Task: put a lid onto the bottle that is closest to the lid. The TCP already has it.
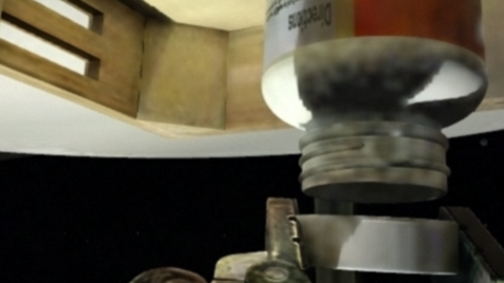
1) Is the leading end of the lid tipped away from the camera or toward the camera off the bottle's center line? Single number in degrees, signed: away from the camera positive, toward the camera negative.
-4
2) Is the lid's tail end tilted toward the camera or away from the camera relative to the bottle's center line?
away
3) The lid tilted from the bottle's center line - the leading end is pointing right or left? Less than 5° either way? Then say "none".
none
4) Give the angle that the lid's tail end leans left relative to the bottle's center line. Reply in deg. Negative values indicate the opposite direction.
1
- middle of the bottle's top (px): (373, 193)
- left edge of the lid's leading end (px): (289, 216)
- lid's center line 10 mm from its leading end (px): (371, 262)
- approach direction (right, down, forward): [0.05, -0.96, 0.29]
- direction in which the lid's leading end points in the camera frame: [0.05, -0.98, 0.21]
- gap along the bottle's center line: 6.4 mm
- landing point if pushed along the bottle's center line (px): (370, 193)
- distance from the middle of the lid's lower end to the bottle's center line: 0.5 mm
